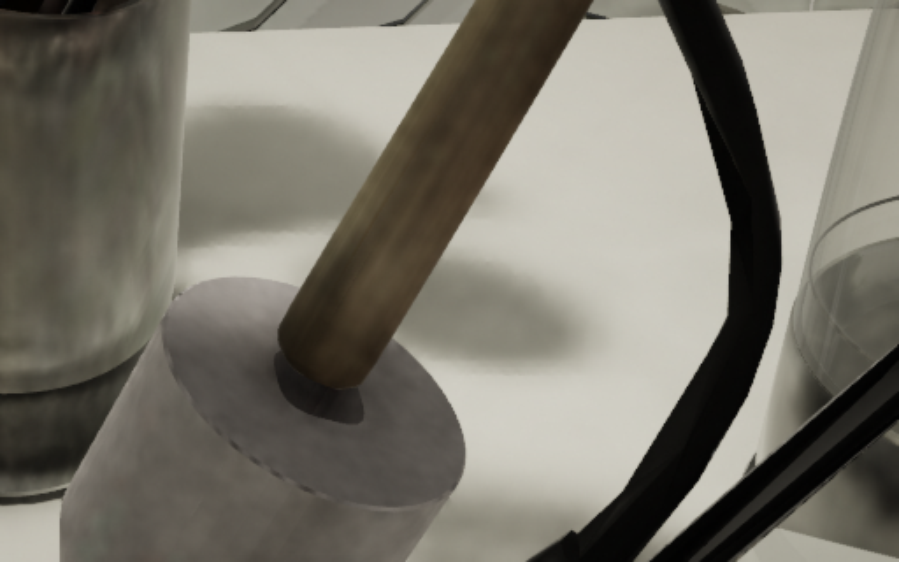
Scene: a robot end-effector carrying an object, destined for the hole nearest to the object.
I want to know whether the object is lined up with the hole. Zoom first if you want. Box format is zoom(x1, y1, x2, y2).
zoom(80, 42, 600, 562)
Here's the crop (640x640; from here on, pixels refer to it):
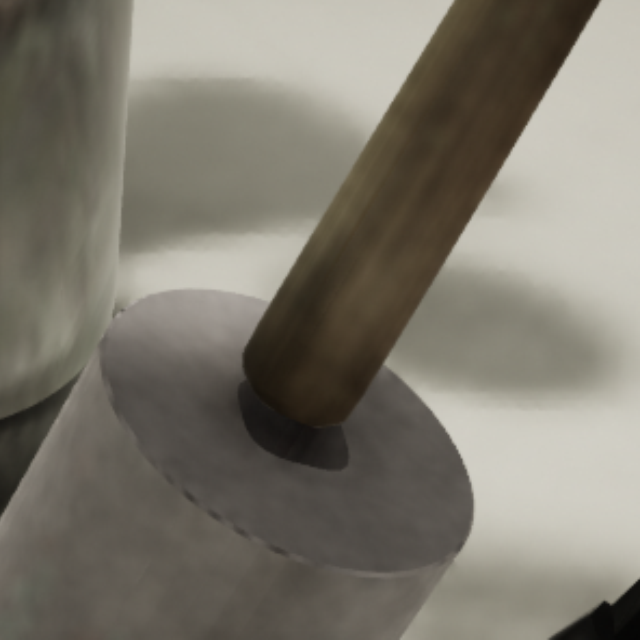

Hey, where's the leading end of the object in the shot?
[285, 400]

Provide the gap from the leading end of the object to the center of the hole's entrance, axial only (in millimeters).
3

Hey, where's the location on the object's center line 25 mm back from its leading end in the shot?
[361, 274]

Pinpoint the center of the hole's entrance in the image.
[293, 424]

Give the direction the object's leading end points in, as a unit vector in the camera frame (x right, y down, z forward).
[-0.51, 0.82, 0.28]

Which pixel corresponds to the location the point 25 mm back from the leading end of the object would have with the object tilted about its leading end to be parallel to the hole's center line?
[356, 285]

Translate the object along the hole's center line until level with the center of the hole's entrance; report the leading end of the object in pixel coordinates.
[276, 415]

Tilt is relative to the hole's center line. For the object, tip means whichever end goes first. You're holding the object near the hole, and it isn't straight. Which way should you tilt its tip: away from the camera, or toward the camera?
away

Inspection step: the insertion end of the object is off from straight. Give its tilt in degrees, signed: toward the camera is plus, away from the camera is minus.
11°
